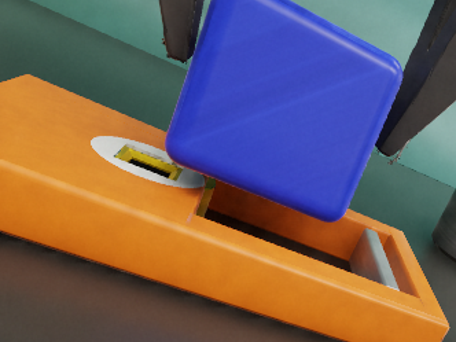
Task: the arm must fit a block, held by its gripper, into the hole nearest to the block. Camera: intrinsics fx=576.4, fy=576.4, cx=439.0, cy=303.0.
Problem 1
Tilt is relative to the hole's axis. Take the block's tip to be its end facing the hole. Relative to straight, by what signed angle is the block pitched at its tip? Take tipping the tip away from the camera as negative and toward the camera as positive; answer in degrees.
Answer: +4°
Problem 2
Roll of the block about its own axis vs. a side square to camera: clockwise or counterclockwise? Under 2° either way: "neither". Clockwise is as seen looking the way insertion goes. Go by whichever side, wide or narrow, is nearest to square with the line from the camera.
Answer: Counterclockwise
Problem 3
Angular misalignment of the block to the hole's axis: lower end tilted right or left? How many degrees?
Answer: Right, 1°
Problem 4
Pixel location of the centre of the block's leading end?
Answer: [255, 180]
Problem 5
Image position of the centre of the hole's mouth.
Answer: [311, 225]
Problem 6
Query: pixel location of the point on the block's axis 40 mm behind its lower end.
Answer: [315, 22]
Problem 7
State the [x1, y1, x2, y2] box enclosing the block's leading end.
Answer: [161, 136, 336, 229]
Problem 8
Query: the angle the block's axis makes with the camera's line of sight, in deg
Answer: 79°
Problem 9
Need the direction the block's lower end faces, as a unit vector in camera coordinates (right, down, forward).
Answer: [-0.43, 0.86, 0.26]
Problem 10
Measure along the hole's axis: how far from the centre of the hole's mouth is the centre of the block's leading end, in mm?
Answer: 5 mm
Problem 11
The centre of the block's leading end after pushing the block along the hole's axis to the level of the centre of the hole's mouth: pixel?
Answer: [247, 199]
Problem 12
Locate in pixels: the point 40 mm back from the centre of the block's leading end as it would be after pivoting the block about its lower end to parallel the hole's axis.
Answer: [317, 23]
